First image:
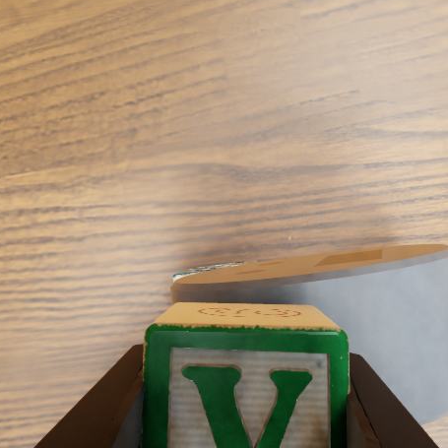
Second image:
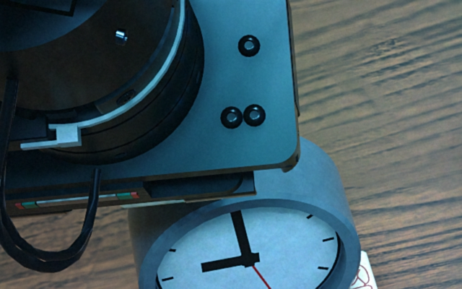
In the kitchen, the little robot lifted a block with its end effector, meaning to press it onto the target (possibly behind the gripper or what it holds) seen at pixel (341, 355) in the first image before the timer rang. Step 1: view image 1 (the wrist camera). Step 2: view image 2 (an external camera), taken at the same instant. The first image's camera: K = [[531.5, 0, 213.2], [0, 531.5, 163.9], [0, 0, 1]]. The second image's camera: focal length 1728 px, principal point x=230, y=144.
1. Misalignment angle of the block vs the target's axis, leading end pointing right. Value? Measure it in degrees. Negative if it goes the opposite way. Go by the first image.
-1
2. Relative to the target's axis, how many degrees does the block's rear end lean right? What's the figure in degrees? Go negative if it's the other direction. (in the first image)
1
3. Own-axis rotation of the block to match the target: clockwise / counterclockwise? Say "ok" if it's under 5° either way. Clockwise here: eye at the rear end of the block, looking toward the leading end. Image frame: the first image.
Counterclockwise
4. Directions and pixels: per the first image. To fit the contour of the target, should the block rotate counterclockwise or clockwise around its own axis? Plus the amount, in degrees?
9° counterclockwise
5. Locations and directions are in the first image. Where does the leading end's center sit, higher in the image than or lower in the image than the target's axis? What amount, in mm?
4.2 mm lower
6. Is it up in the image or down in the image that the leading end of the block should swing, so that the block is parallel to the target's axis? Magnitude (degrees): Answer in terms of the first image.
1° up
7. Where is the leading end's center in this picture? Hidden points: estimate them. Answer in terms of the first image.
x=243, y=381
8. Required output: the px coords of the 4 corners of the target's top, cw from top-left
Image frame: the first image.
x=285, y=280, x=370, y=268, x=399, y=434, x=311, y=445
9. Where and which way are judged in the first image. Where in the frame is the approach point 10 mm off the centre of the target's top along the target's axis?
x=350, y=367
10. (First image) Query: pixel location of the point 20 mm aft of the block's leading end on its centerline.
x=244, y=413
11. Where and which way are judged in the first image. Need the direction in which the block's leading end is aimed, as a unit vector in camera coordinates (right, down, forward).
[0.05, 0.15, 0.99]
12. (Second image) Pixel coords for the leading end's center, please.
x=166, y=172
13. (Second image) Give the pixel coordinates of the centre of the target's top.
x=226, y=163
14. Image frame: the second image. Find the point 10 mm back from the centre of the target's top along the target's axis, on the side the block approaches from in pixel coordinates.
x=222, y=142
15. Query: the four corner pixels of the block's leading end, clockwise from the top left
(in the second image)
x=122, y=145, x=210, y=135, x=211, y=200, x=119, y=210
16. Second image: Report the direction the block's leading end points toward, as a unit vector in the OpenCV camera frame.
[0.14, 0.70, 0.70]
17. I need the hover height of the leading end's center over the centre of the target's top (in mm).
3.7
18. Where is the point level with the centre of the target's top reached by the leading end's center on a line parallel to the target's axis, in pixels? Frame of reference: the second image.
x=168, y=180
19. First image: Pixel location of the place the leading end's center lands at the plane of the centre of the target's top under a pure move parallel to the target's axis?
x=243, y=375
